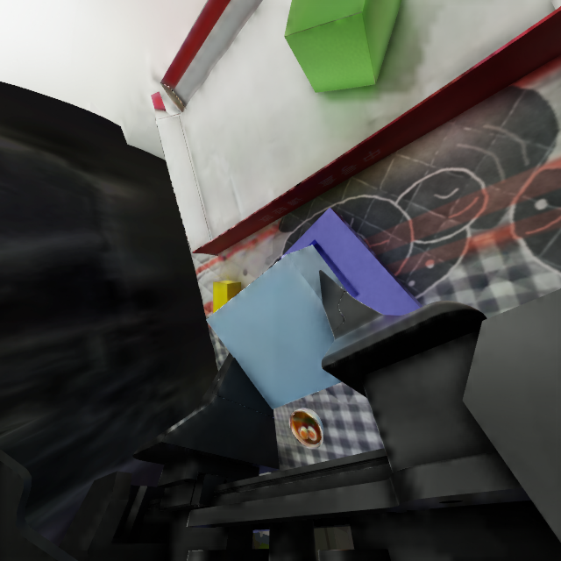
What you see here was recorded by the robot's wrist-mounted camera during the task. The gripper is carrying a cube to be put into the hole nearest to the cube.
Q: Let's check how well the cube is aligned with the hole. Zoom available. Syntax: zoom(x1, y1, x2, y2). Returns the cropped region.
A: zoom(210, 180, 450, 420)
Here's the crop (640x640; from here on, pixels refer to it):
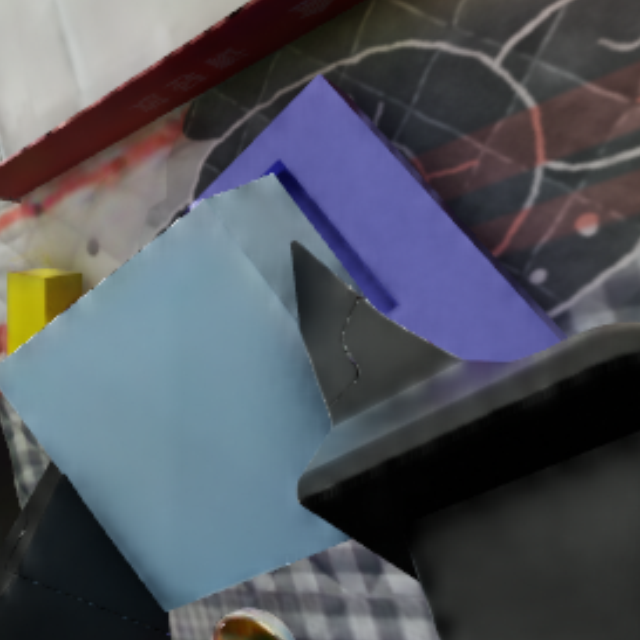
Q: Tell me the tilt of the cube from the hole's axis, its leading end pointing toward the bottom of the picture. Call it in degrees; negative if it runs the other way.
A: -13
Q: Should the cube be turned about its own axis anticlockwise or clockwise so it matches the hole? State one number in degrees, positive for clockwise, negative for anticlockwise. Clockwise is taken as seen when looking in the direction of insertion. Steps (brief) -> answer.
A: Across its leading end, its midline runs from [188, 237] to [317, 408]
Matched to the hole, that would run from [182, 243] to [325, 403]
So it's rolled about 5° clockwise
So: -5
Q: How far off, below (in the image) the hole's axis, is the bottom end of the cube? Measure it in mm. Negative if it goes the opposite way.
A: 10.5
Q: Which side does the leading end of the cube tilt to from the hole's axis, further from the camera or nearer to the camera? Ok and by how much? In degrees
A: 10° further
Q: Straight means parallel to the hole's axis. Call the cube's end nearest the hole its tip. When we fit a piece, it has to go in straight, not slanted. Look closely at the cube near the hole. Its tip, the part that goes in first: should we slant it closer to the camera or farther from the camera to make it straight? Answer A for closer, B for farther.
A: A
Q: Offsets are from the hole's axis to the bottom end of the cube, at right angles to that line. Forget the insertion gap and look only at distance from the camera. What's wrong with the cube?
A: Too close to the camera.
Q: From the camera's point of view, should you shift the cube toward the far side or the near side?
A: The far side
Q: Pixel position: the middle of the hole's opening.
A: [268, 283]
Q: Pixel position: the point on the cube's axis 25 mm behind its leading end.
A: [230, 357]
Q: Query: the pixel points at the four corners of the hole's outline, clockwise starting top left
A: [167, 267], [279, 158], [399, 304], [258, 401]
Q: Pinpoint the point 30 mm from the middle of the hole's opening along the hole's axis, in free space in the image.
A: [229, 293]
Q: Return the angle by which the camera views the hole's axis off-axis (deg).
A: 25
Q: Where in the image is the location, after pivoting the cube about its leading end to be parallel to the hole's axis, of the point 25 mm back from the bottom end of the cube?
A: [207, 339]
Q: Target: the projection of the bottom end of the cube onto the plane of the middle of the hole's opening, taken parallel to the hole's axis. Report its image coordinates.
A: [306, 303]
